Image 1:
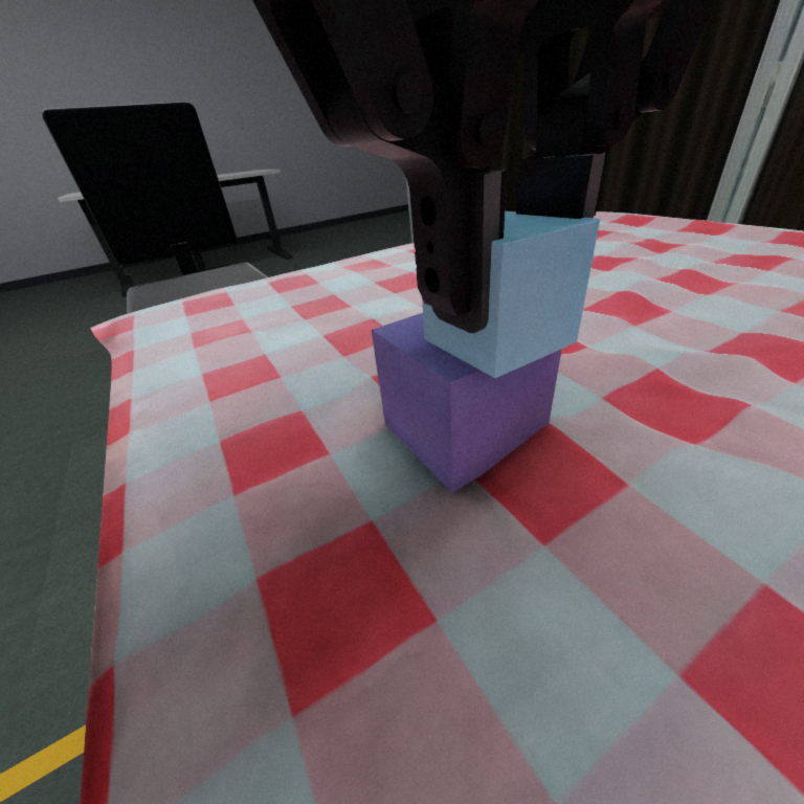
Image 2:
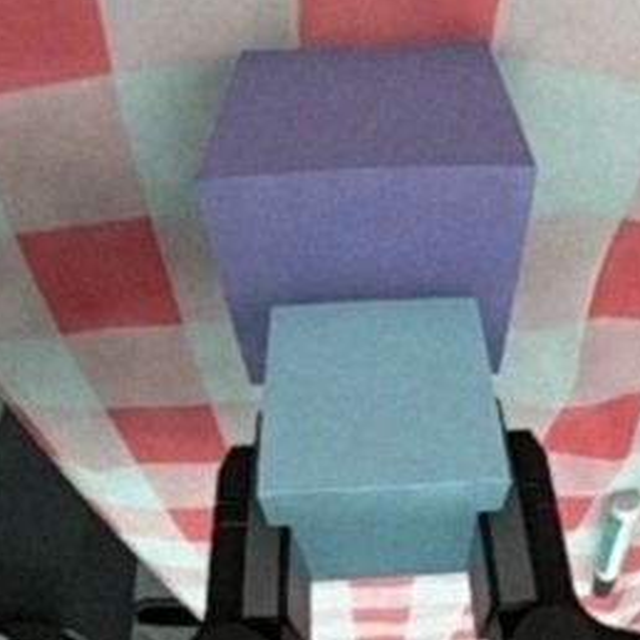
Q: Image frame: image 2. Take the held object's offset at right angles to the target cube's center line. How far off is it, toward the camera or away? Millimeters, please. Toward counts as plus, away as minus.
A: -17.6 mm
